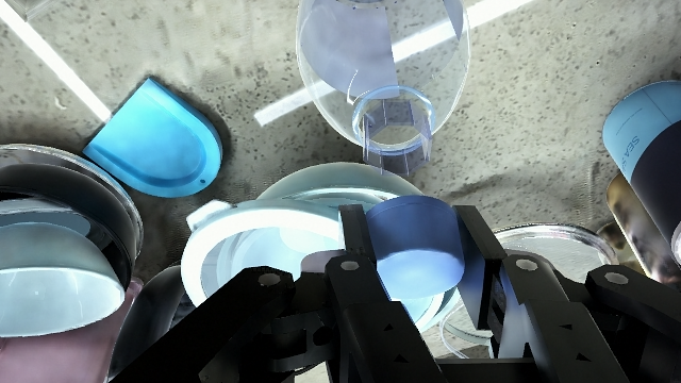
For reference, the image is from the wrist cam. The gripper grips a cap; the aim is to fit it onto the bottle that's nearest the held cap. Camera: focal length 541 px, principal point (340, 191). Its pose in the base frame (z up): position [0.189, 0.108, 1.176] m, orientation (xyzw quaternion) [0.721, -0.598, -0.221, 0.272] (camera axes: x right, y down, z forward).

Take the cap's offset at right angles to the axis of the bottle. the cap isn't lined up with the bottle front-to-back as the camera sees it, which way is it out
back, away from the camera
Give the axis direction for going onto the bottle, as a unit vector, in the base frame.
[0.00, 0.00, -1.00]
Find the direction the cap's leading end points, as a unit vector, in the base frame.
[0.16, 0.05, -0.99]
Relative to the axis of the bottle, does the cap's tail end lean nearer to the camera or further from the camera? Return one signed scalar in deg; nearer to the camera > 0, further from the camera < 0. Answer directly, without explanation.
-10
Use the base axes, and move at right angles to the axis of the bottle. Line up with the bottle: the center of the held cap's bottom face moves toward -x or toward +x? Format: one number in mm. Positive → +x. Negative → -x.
6
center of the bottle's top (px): (397, 150)
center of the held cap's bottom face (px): (408, 224)
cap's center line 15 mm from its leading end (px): (413, 266)
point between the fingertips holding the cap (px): (404, 232)
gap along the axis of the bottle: 30 mm
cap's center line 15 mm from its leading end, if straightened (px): (413, 261)
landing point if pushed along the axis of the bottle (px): (399, 165)
